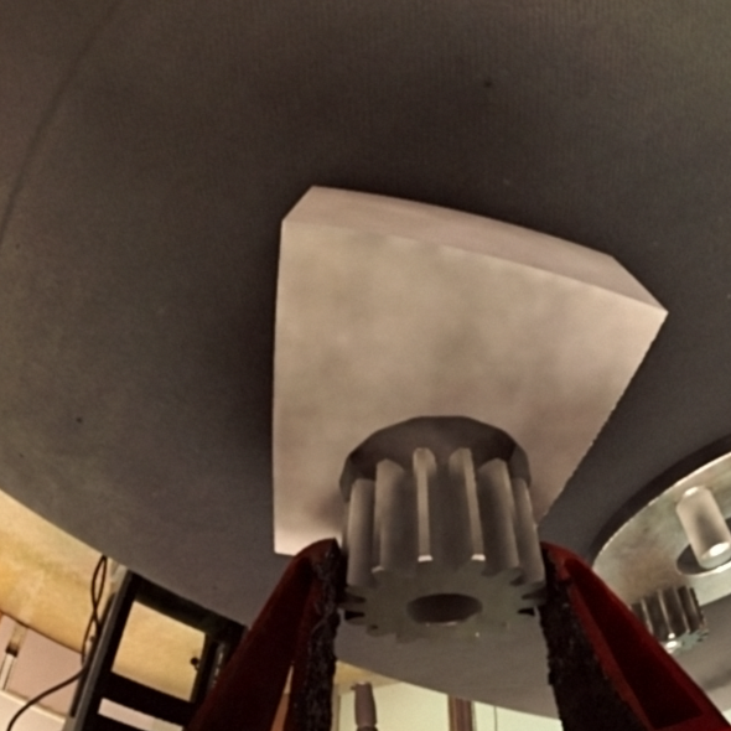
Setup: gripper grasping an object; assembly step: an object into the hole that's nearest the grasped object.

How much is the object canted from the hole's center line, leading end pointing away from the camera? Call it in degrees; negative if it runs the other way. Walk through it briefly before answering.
If it were straight, the object would be seen about 52° from end-on
It's seen about 53° from end-on
Its back end leans 53 - 52 = 1° farther from the camera, so its leading end points closer to the camera
Answer: -1
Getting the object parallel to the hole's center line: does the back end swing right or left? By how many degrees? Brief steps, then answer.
Leading end at x=437, y=510
20 mm back along its center line: x=442, y=588
If it were straight, that would be at x=442, y=587
The difference has a component of 0.7 px left
At about 4.9 px/mm, that's 0.7 / 4.9 = 0.1 mm
Its back end leans asin(0.1 / 20) = 0° that way
Answer: 0 degrees
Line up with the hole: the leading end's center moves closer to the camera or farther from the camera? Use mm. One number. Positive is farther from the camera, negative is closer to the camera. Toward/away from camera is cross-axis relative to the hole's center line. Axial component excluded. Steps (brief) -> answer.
Leading end at x=437, y=510, hole at x=436, y=489
Gap along the axis ≈ 2.6 mm
Pushed straight in, it lands at x=437, y=501
Its miss has a component of 12.5 px farther from the camera
Scale that way ≈ 2.77 px/mm
Offset = 12.5 / 2.77 = 4.5 mm
Answer: -4.5
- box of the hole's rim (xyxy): [340, 416, 530, 543]
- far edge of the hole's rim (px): x=439, y=542
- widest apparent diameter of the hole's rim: 191 px
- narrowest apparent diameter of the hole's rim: 126 px
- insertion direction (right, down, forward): [0.01, -0.71, 0.71]
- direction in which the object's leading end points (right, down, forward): [0.02, -0.72, 0.69]
